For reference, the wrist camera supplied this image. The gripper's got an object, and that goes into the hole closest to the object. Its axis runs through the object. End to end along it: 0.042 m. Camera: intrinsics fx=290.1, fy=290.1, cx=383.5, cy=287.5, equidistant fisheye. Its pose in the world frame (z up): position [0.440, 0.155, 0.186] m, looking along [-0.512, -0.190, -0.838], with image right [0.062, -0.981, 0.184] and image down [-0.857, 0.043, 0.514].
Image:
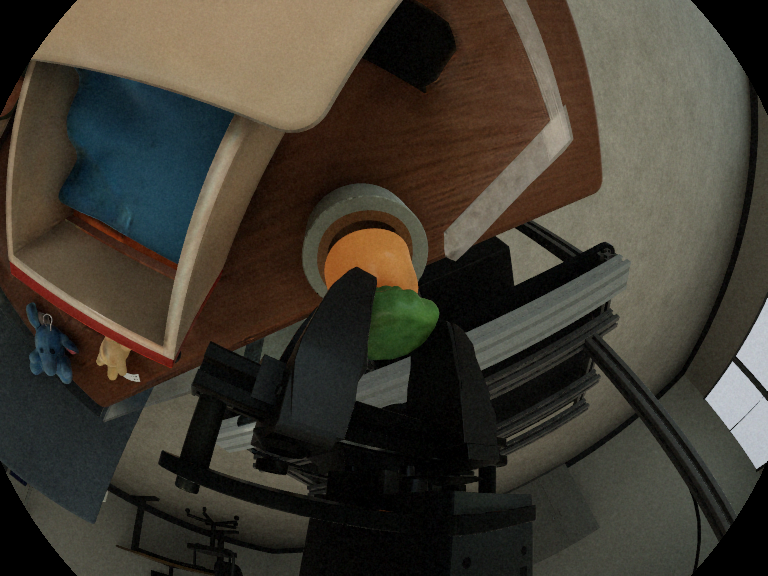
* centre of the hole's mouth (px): (366, 258)
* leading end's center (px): (368, 267)
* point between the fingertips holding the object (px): (387, 317)
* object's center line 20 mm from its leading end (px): (378, 296)
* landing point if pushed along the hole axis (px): (361, 245)
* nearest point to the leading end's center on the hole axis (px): (373, 281)
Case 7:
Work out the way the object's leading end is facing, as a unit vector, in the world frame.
[0.14, 0.06, -0.99]
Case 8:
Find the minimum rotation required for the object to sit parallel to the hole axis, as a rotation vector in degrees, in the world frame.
[-4, 8, 0]
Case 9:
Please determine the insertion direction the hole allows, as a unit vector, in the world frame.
[0.00, 0.00, -1.00]
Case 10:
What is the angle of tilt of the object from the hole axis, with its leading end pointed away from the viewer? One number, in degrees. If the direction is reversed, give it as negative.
-9
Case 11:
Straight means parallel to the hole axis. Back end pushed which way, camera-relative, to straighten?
Toward the camera.
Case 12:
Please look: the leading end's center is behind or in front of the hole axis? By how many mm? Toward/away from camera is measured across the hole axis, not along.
7.9 mm in front
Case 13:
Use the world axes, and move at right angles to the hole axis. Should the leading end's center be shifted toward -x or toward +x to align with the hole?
-x
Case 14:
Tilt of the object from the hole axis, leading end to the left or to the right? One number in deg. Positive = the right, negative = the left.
-1
